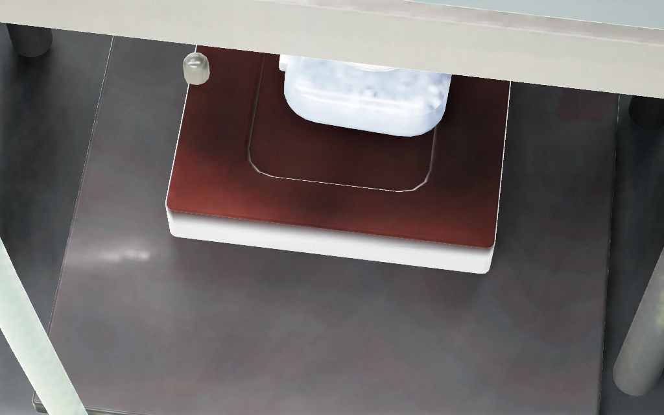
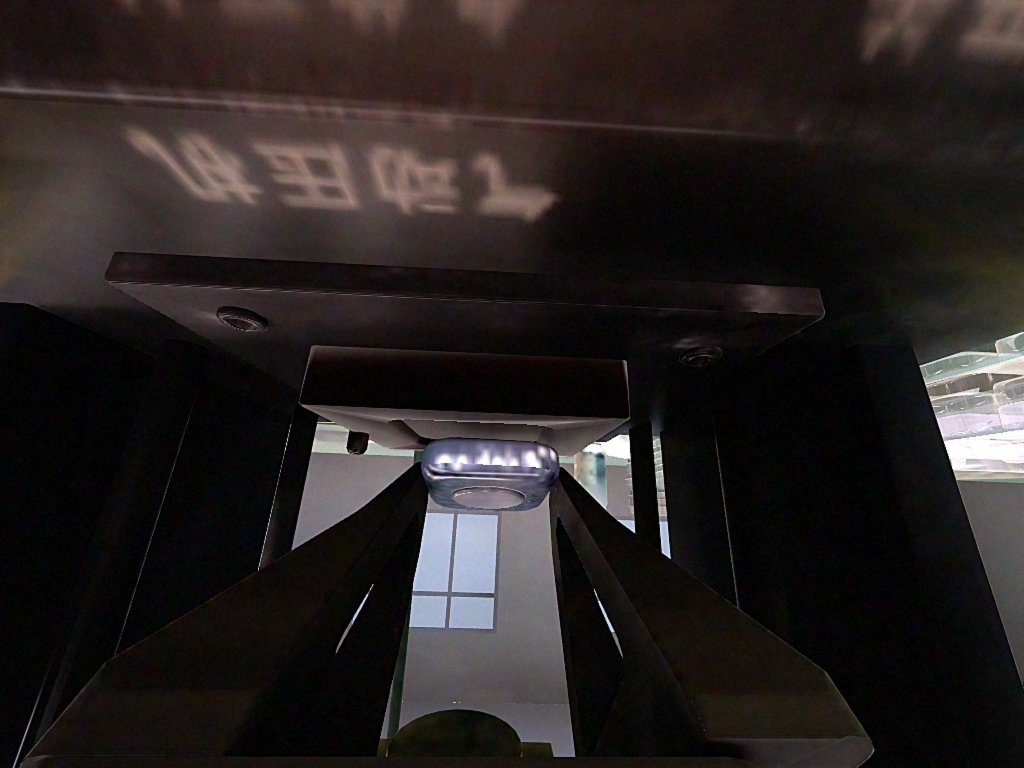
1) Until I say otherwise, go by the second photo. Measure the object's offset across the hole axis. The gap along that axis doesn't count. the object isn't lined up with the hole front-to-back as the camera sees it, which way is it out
forward, toward the camera

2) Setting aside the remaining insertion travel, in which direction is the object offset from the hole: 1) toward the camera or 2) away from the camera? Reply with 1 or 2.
1

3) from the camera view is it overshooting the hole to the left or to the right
to the right

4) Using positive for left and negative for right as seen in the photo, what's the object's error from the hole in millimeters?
-5.4 mm

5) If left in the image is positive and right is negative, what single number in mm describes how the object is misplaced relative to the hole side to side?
-5.4 mm

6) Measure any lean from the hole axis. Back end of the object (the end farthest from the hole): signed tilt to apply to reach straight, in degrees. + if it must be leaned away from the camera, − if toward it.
14°

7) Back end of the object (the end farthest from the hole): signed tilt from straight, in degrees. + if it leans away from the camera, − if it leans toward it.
-14°

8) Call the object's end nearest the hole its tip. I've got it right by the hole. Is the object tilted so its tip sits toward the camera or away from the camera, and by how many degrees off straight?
Tip away from the camera, 14°
